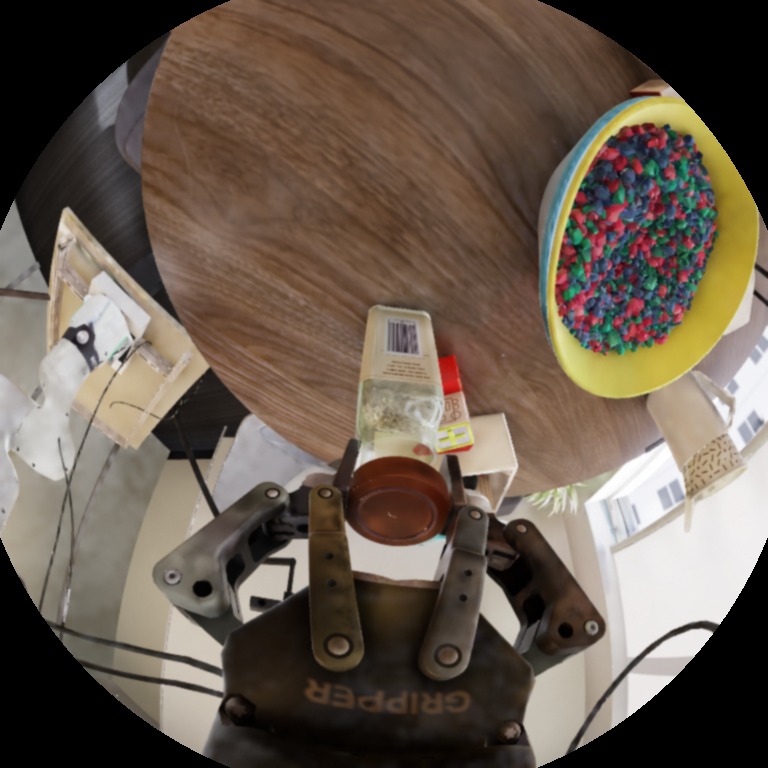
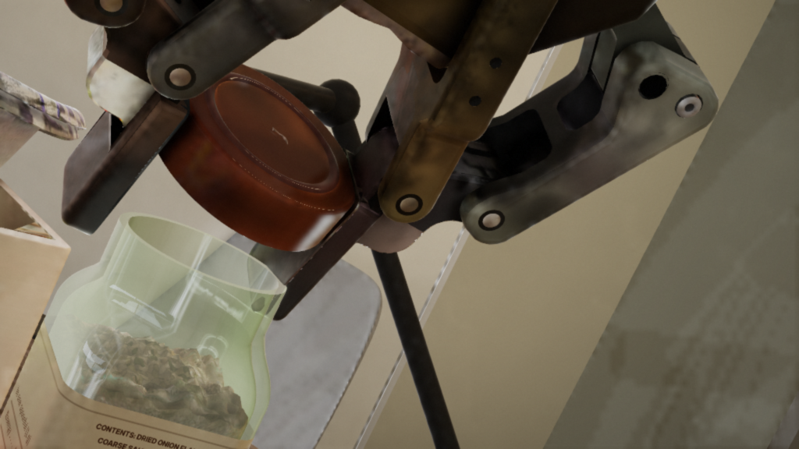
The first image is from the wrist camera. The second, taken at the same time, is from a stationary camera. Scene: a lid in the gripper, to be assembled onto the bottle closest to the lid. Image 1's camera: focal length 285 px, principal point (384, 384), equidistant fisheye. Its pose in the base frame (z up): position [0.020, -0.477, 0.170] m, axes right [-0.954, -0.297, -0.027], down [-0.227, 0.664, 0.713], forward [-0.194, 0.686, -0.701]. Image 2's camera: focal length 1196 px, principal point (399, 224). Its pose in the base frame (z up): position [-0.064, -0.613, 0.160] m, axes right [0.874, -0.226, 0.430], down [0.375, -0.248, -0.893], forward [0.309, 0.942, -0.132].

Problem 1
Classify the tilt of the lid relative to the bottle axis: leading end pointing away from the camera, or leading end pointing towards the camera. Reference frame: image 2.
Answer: away
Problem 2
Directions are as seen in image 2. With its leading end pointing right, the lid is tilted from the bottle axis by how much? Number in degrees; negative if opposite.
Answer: -14
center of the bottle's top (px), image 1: (397, 458)
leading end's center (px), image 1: (397, 496)
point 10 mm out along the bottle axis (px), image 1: (397, 477)
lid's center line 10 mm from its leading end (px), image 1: (396, 512)
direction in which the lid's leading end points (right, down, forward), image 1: [0.08, -0.37, 0.93]
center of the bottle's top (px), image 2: (204, 252)
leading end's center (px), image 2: (239, 170)
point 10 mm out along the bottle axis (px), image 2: (223, 210)
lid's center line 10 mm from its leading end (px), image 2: (267, 138)
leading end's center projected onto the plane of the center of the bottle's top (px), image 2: (202, 251)
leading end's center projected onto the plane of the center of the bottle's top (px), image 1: (397, 459)
